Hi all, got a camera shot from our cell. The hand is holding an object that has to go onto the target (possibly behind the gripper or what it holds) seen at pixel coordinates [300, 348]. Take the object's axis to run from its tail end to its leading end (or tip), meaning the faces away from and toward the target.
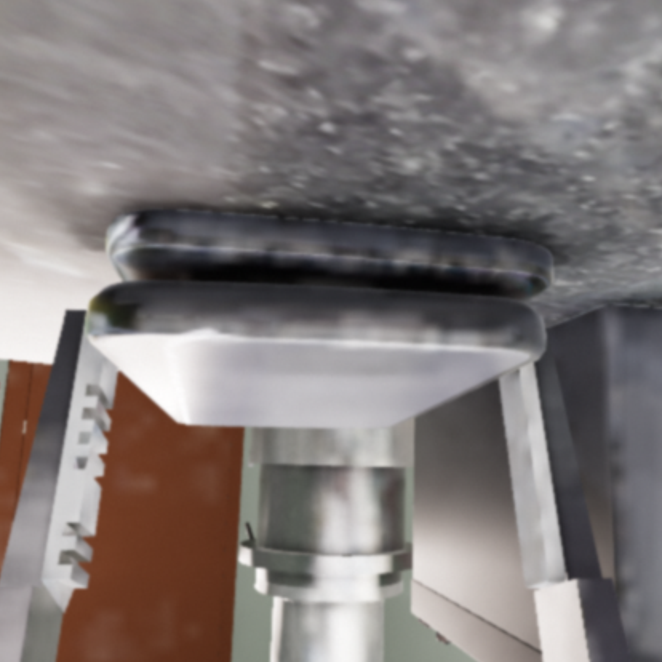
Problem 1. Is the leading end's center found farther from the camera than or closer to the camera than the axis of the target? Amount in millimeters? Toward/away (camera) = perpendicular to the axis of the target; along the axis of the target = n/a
Hard to tell from this view: somewhere between 15.0 mm closer and 4.0 mm closer. I'd look again from closer, or from another side.
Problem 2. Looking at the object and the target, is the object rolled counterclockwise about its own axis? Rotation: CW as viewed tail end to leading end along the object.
Yes
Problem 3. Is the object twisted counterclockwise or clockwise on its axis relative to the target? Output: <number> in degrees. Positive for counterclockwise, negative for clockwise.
2
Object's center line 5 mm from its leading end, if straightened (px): (300, 385)
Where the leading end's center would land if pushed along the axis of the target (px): (302, 343)
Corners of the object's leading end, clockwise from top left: (81, 266), (560, 291), (388, 404), (182, 398)
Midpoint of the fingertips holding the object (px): (315, 338)
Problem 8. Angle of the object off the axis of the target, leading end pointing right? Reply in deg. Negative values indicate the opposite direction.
-1
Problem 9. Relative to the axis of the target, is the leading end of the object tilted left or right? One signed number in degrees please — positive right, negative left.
-1
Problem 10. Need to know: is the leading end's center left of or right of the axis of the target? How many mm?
Right, 0.4 mm
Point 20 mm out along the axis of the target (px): (296, 426)
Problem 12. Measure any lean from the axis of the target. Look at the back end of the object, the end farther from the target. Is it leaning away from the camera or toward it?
Toward it
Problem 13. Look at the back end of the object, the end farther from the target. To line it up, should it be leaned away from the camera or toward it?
Away
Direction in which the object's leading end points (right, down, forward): [0.01, -0.97, 0.24]
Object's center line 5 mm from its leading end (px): (300, 385)
